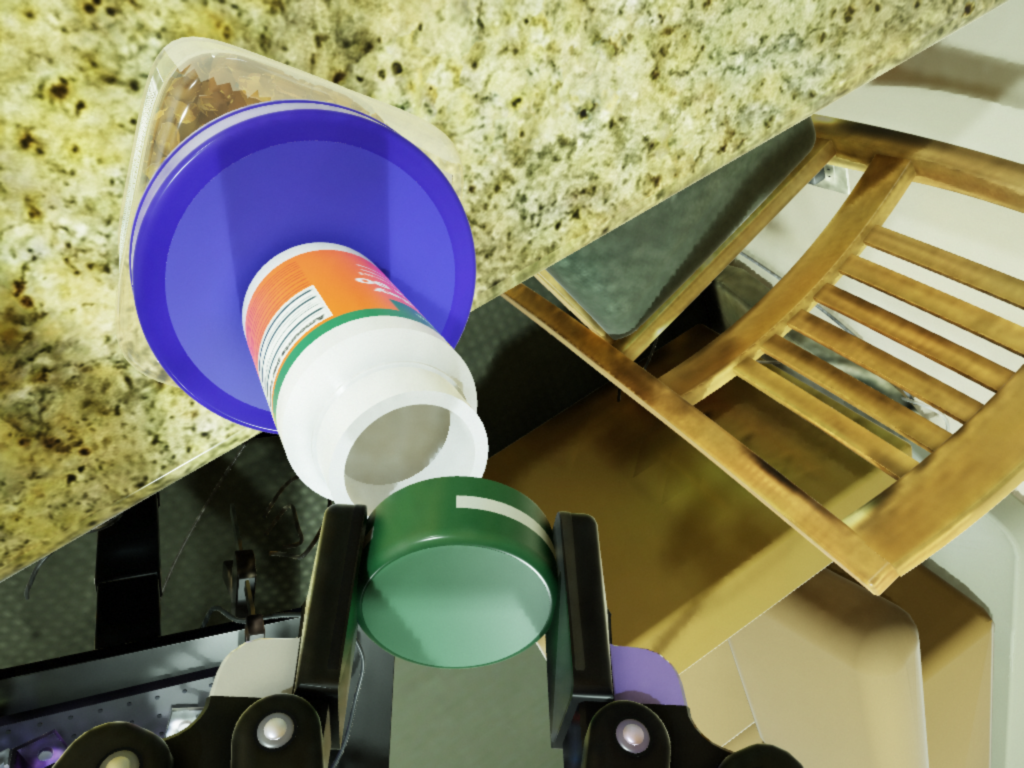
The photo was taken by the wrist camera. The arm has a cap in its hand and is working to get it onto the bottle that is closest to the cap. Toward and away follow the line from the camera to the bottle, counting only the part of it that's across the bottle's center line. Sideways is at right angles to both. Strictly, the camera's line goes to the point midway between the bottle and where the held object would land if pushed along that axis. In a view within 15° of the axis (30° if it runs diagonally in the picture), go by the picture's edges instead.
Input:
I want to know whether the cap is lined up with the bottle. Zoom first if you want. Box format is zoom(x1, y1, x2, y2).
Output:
zoom(270, 340, 620, 690)
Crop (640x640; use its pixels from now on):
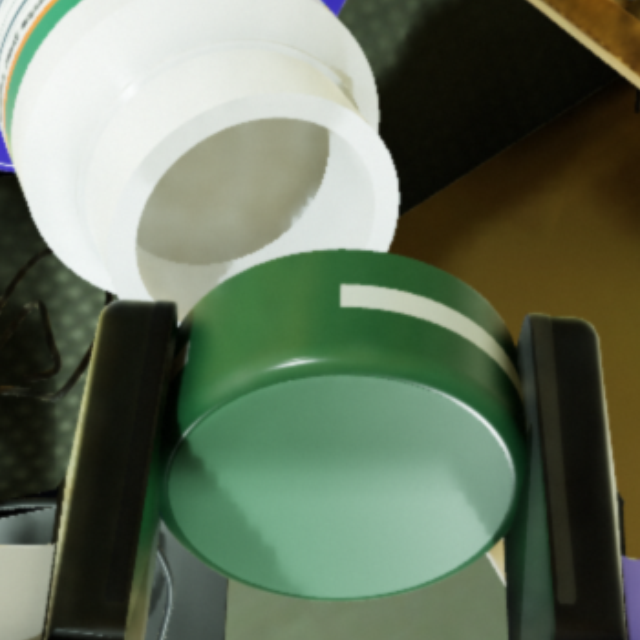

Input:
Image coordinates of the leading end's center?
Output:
(343, 380)

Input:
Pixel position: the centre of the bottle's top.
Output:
(259, 229)

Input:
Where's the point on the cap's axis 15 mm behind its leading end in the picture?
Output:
(341, 493)

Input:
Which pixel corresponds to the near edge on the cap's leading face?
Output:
(270, 259)

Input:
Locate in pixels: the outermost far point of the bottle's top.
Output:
(319, 328)

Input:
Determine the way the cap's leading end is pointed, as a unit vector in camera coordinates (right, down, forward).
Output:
[-0.05, -0.57, 0.82]

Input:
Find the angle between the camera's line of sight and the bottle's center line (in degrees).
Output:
36.0°

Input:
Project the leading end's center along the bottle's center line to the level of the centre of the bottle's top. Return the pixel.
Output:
(263, 247)

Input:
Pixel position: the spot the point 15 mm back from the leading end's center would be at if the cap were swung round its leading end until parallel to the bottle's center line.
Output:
(396, 469)

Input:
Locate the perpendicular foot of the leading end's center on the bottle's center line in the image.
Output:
(339, 360)

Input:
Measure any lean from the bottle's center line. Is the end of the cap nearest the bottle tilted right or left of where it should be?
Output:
right

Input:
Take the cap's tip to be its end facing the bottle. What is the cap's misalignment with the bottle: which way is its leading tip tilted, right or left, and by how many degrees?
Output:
Right, 23.1 degrees

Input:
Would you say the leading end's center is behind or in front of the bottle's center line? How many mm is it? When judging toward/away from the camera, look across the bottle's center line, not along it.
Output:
behind, 3 mm

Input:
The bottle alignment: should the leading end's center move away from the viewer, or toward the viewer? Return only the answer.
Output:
toward
